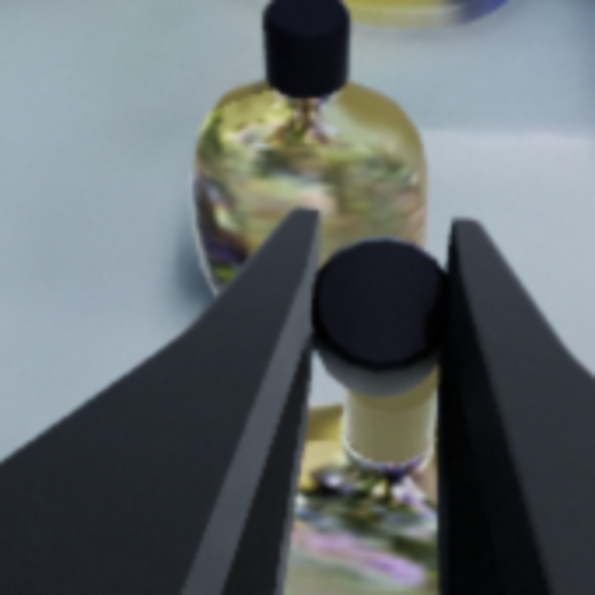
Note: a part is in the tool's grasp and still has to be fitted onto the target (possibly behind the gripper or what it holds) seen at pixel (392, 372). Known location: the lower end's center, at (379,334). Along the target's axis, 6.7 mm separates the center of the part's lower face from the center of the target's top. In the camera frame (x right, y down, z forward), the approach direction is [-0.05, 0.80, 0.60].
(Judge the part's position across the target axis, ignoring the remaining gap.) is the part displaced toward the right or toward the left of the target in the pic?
toward the left

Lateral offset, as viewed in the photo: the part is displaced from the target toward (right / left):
Left
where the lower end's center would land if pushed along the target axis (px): (378,368)

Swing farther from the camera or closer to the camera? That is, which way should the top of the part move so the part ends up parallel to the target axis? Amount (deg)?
farther, 24°

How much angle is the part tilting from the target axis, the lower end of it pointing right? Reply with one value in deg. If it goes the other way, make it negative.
-1
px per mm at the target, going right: 8.4
